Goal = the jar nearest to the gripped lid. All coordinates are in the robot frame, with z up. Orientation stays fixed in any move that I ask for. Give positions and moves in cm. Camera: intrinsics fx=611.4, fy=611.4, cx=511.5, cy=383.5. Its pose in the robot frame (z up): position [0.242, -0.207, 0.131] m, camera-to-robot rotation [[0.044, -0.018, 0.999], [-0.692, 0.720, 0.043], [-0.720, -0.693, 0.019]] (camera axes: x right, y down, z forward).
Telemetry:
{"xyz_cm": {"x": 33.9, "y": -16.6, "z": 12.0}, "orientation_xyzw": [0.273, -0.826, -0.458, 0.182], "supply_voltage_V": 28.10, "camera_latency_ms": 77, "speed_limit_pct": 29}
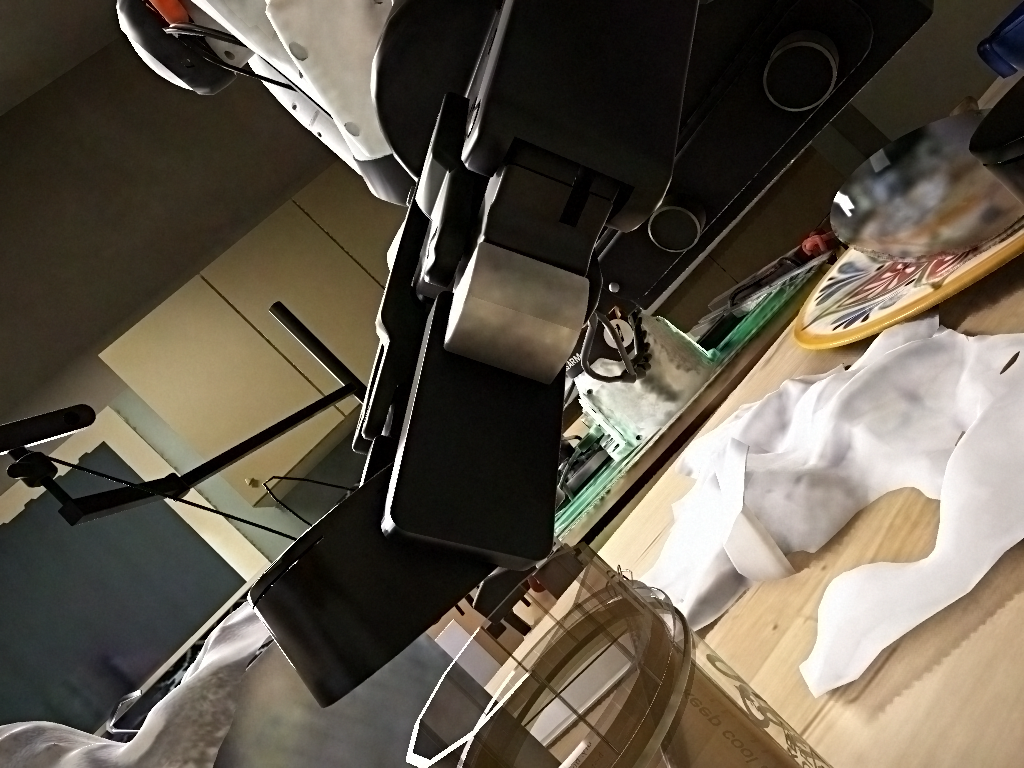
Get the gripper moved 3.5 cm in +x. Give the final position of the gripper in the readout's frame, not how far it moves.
{"x": 37.4, "y": -16.6, "z": 12.0}
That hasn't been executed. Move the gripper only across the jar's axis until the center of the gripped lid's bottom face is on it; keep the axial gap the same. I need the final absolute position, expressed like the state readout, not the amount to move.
{"x": 33.9, "y": -16.6, "z": 12.0}
